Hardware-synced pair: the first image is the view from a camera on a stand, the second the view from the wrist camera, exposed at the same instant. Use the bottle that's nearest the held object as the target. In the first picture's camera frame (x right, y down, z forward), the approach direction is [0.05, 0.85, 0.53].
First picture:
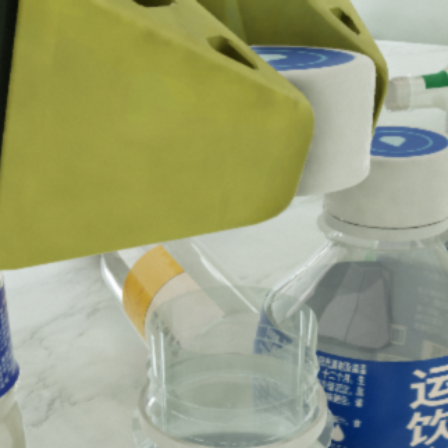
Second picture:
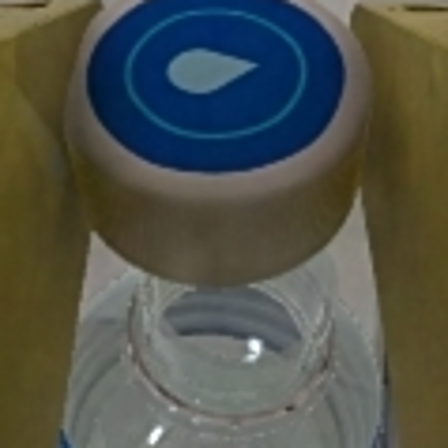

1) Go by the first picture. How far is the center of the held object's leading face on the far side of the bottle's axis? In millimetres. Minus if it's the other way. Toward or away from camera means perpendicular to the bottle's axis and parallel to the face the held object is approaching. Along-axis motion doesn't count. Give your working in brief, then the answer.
The first picture: leading end at [259, 169], bottle at [231, 320]
The second picture: leading end at [216, 163], bottle at [241, 280]
Let g be the gap along the axis, d the offset away from the first picture's camera, and s the offset to the right in the first picture
s ≈ 3.9 mm
In the first picture it looks 21.7 mm out along the axis: 0.89 g + 0.45 d - 0.01 s = 21.7
In the second picture it looks -5.0 mm across the axis (right is positive): -0.83 d - 0.56 s = -5.0
Solving: g = 22.7 mm, d = 3.4 mm
So: 3.4
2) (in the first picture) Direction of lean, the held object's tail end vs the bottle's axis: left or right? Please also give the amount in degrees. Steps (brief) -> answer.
Leading end at [259, 169]
10 mm back along its center line: [261, 97]
If it were straight, that would be at [260, 98]
The difference has a component of 1.3 px right
At about 7.25 px/mm, that's 1.3 / 7.25 = 0.2 mm
Its tail end leans asin(0.2 / 10) = 1° that way, so its leading end points left
So: 1° right
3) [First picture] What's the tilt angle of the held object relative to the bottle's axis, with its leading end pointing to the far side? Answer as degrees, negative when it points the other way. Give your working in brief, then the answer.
Leading end at [259, 169]
10 mm back along its center line: [261, 97]
If it were straight, that would be at [260, 98]
The difference has a component of 1.3 px to the far side
At about 1.79 px/mm, that's 1.3 / 1.79 = 0.7 mm
Its tail end leans asin(0.7 / 10) = 4° that way, so its leading end points to the near side
So: -4
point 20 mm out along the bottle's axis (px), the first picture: [232, 196]
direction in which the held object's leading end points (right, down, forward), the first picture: [0.02, 0.88, 0.47]
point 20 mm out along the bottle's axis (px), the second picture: [257, 195]
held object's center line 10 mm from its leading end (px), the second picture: [215, 104]
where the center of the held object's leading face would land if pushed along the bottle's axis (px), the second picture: [205, 264]
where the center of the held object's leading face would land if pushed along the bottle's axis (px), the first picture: [256, 311]
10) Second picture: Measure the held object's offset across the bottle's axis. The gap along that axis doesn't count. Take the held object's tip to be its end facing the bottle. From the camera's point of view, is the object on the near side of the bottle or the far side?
The far side.
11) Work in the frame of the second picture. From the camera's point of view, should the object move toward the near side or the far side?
Toward the near side.
